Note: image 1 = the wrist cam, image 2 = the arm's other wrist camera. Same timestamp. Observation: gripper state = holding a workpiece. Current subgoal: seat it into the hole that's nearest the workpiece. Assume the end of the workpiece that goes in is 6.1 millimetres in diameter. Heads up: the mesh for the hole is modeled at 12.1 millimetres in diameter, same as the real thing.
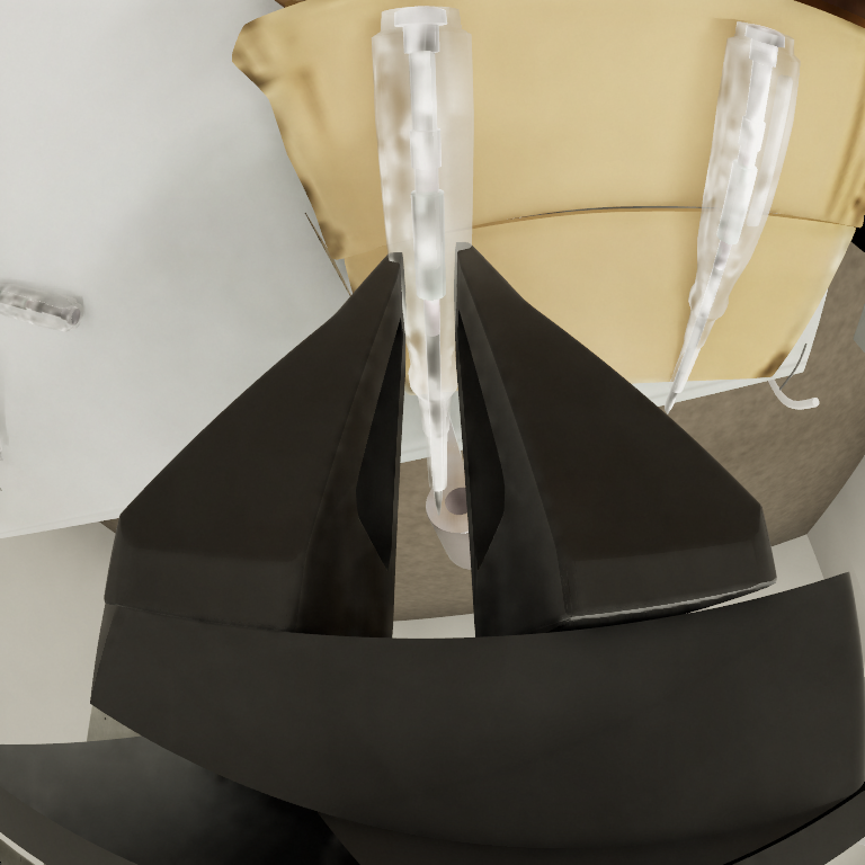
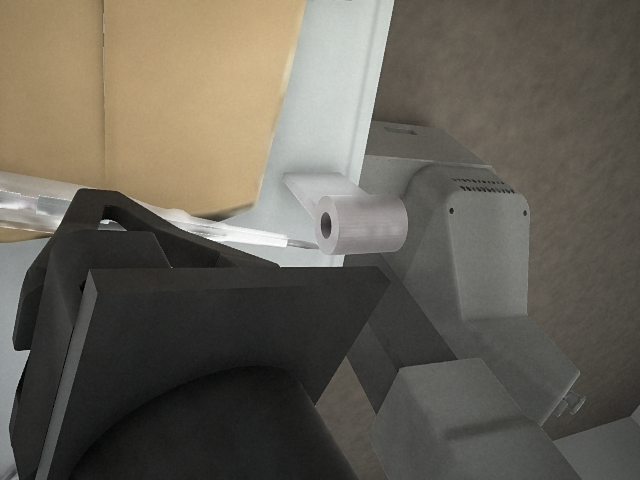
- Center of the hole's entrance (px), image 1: (460, 500)
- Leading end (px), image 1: (438, 510)
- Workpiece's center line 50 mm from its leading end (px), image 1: (435, 413)
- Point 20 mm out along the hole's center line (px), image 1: (449, 470)
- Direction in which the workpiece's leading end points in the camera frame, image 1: [0.03, 0.66, 0.75]
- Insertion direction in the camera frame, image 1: [0.24, 0.64, 0.73]
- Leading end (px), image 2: (317, 246)
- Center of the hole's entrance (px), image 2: (325, 225)
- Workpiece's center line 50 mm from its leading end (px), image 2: (209, 230)
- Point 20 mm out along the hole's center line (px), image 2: (284, 226)
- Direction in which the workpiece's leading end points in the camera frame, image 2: [0.86, 0.13, 0.49]
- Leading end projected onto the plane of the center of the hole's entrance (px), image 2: (326, 246)
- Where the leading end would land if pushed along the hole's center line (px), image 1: (441, 516)
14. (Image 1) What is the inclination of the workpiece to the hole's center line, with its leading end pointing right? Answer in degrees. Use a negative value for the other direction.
-12
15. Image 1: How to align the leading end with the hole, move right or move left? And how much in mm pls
Right, 8.8 mm
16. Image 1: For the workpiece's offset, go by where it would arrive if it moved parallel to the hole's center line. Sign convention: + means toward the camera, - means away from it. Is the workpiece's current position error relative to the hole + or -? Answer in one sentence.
The error is +.
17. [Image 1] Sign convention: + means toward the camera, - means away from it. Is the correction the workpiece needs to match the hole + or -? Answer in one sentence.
The correction is -.
